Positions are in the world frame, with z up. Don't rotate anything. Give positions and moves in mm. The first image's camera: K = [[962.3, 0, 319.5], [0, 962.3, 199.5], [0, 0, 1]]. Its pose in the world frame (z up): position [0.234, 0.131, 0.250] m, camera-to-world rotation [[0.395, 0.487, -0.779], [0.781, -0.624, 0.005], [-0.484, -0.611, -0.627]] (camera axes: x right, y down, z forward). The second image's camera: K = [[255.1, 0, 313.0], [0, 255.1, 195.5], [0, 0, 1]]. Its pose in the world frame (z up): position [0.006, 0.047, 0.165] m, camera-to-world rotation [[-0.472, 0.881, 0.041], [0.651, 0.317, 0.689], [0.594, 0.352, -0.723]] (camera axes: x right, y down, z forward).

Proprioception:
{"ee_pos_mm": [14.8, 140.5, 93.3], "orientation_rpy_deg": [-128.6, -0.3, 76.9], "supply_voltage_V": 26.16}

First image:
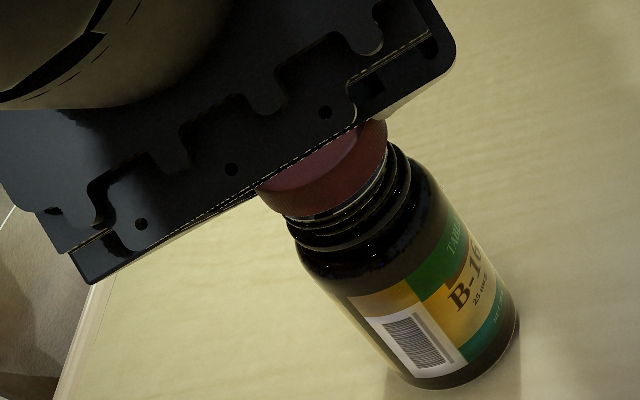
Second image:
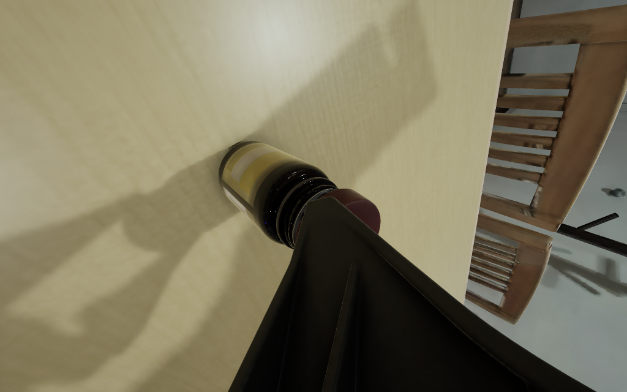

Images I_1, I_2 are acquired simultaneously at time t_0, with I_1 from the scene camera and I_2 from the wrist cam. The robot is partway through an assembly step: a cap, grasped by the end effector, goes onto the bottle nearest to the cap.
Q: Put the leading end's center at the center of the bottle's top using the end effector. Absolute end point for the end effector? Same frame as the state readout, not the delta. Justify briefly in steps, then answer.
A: Now at [14.8, 140.5, 93.3]
Move by [0.3, -0.6, -4.4]
x: 14.8 + 0.3 = 15.1
y: 140.5 - 0.6 = 139.9
z: 93.3 - 4.4 = 88.9
Answer: [15.1, 139.9, 88.9]
